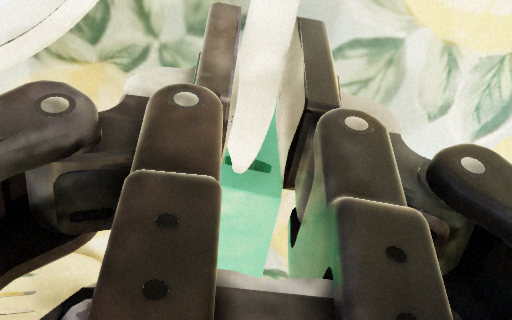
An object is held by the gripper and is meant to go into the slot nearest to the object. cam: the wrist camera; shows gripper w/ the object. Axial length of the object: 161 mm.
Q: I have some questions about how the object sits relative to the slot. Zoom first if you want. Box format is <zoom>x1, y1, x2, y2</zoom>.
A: <zoom>100, 0, 350, 250</zoom>
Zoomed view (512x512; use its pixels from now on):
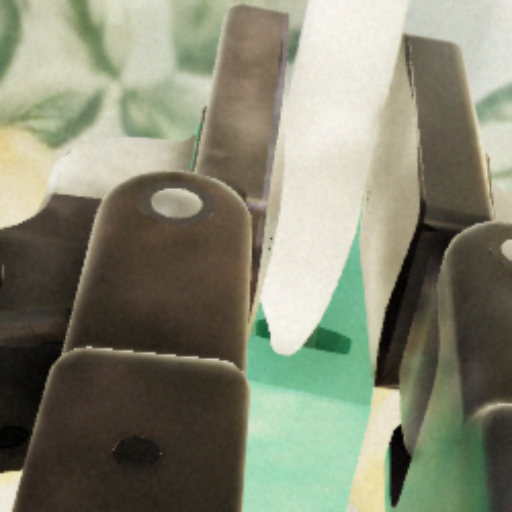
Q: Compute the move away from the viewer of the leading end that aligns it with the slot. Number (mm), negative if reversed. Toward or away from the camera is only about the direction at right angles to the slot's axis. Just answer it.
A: 7.6
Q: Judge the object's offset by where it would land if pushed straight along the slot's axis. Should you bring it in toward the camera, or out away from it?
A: Out away from it
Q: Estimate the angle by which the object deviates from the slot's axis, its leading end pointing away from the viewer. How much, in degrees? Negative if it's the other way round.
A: 8
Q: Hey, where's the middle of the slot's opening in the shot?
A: [303, 334]
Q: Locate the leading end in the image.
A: [285, 348]
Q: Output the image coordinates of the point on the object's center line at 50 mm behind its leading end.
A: [342, 43]
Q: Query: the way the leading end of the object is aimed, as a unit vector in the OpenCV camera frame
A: [-0.15, 0.68, 0.72]
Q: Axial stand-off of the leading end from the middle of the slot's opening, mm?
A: 3.1 mm
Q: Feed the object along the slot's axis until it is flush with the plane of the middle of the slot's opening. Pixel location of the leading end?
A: [282, 364]
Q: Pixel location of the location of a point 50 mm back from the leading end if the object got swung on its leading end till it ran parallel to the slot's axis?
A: [344, 14]
